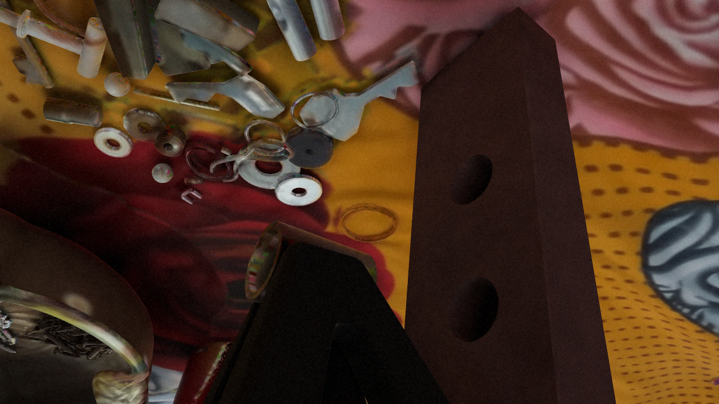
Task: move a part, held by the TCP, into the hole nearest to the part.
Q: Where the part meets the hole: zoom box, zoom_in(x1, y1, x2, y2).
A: zoom_in(210, 64, 550, 404)
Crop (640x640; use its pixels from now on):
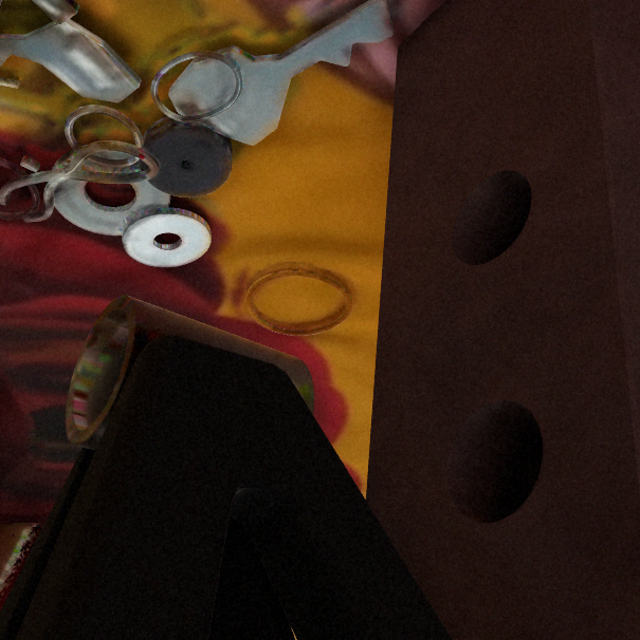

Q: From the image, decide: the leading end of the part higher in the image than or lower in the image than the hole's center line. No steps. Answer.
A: lower

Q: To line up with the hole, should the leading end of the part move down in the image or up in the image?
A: up

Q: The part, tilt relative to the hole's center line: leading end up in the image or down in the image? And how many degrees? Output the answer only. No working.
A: up, 3 degrees

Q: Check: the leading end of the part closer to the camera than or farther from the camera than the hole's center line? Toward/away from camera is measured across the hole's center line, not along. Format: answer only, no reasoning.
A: closer

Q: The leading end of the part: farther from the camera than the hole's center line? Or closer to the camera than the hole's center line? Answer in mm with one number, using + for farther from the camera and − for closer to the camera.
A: -3.6

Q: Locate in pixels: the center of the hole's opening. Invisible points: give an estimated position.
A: [492, 459]

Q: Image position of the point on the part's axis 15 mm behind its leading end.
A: [145, 383]

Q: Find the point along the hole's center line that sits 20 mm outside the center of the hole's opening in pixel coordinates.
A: [374, 408]

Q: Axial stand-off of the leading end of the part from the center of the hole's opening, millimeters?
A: 34.0 mm

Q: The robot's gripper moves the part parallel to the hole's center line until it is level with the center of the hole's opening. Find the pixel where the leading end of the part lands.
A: [496, 511]
